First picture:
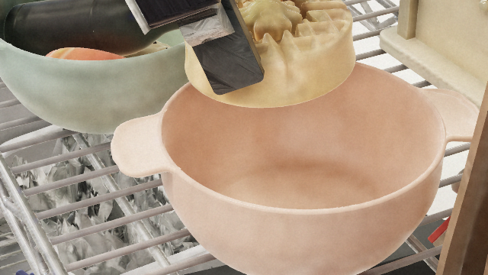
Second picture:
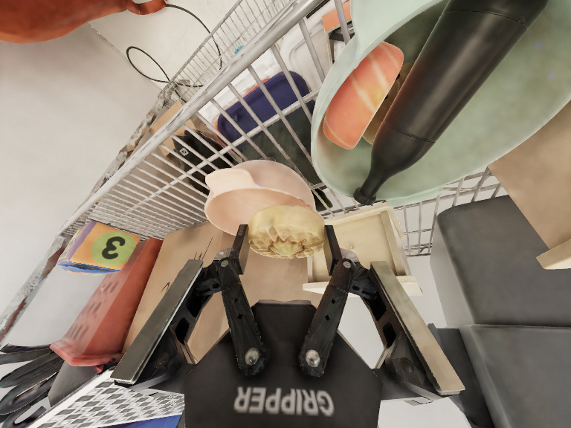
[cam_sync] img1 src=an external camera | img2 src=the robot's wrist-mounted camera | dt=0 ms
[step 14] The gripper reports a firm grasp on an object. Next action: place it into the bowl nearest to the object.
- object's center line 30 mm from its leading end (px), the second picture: [285, 254]
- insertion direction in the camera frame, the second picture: [0.03, -0.87, 0.50]
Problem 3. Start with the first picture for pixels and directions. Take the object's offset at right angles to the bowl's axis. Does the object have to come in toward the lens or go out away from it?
in
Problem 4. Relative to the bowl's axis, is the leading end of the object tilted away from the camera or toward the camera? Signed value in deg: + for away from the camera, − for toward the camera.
-0.3
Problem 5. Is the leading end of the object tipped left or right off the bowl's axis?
right
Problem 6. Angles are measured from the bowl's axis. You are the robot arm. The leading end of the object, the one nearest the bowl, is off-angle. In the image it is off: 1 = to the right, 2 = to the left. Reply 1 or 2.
1
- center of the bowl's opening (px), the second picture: [262, 221]
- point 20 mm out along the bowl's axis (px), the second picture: [260, 238]
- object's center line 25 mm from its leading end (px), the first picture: [266, 13]
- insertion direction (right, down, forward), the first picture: [0.00, 0.84, 0.55]
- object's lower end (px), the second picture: [286, 225]
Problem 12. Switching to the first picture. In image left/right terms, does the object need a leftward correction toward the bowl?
No
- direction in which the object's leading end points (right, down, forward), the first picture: [0.08, 0.84, 0.54]
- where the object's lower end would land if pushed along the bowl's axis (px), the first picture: [270, 88]
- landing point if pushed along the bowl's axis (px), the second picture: [286, 215]
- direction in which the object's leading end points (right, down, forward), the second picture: [0.03, -0.83, 0.56]
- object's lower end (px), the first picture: [270, 65]
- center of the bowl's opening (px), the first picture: [300, 124]
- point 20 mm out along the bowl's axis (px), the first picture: [301, 82]
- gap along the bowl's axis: 11.5 mm
